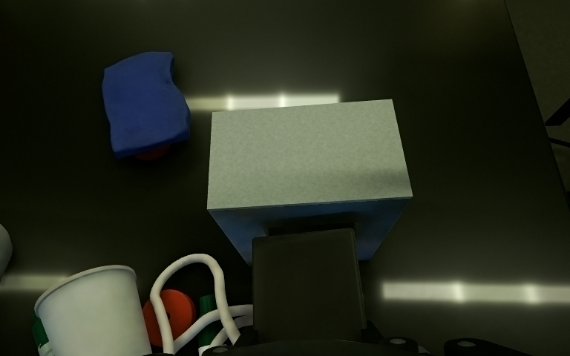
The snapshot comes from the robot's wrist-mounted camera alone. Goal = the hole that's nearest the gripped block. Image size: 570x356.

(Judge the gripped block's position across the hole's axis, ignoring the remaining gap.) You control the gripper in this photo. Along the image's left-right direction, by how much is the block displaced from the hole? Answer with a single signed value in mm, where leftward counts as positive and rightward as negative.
+4 mm
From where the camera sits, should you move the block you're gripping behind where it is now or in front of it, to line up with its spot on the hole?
Behind
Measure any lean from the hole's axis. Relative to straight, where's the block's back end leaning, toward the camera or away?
It's leaning away from the camera.
